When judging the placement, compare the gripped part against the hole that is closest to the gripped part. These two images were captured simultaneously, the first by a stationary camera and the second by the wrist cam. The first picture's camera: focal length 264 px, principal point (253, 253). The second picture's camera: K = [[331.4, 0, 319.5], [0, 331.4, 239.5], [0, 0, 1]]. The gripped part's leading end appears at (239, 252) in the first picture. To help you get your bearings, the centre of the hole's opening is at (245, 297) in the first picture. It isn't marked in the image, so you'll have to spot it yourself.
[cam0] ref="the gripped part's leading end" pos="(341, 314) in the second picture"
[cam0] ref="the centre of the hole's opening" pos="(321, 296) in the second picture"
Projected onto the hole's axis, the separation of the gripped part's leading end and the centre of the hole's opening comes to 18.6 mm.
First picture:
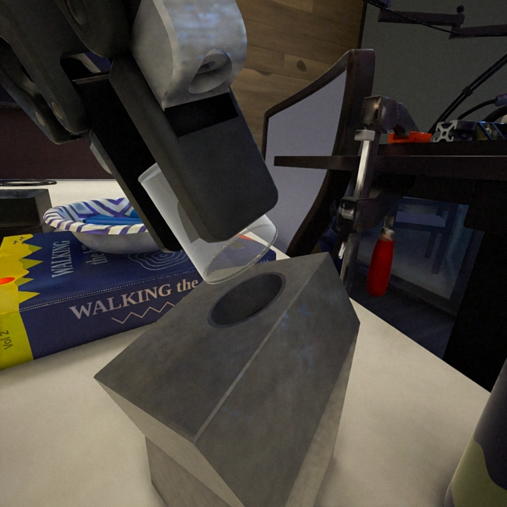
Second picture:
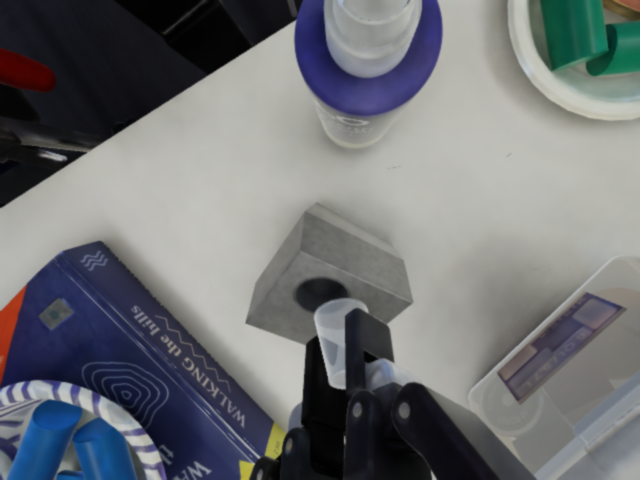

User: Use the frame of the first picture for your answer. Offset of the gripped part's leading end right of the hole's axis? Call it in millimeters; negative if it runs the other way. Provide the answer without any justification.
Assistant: 5.3
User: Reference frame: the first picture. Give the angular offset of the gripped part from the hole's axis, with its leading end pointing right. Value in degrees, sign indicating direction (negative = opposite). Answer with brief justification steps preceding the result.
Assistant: Leading end at (239, 252)
10 mm back along its center line: (219, 225)
If it were straight, that would be at (223, 223)
The difference has a component of 4.4 px left
At about 3.56 px/mm, that's 4.4 / 3.56 = 1.2 mm
Its tail end leans asin(1.2 / 10) = 7° that way, so its leading end points right
Answer: 7
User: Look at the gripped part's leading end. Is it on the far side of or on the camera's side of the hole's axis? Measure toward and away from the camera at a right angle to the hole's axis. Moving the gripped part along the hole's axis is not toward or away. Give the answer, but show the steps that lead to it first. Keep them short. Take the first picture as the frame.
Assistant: The first picture: leading end at (239, 252), hole at (245, 297)
The second picture: leading end at (341, 314), hole at (321, 296)
Let g be the gap along the axis, d the offset away from the first picture's camera, and s the offset to the right in the first picture
s ≈ 5.3 mm
In the first picture it looks 12.0 mm out along the axis: 0.92 g + 0.4 d - 0.01 s = 12.0
In the second picture it looks 9.5 mm across the axis (right is positive): -0.92 d - 0.38 s = 9.5
Solving: g = 18.5 mm, d = -12.5 mm
Answer: Camera's side
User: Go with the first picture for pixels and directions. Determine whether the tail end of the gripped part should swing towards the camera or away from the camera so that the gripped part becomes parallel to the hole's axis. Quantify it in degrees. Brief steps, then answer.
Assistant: Leading end at (239, 252)
10 mm back along its center line: (219, 225)
If it were straight, that would be at (223, 223)
The difference has a component of 0.4 px towards the camera
At about 0.49 px/mm, that's 0.4 / 0.49 = 0.8 mm
Its tail end leans asin(0.8 / 10) = 5° that way, so its leading end points away from the camera
Answer: 5 deg away
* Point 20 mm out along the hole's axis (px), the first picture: (218, 249)
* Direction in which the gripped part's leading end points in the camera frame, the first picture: [0.54, 0.75, 0.38]
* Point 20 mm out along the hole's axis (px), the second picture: (320, 327)
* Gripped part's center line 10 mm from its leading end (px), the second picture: (343, 333)
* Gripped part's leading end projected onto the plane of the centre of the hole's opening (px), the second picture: (340, 285)
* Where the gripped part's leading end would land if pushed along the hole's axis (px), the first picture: (267, 303)
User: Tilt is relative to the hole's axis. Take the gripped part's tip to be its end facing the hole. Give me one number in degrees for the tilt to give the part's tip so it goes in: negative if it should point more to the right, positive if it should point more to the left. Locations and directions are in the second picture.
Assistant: -7°
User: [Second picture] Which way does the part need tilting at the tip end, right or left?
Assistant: Right
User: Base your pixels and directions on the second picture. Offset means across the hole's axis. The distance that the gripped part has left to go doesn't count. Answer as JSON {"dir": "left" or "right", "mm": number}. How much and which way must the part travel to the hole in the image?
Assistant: {"dir": "left", "mm": 9.8}
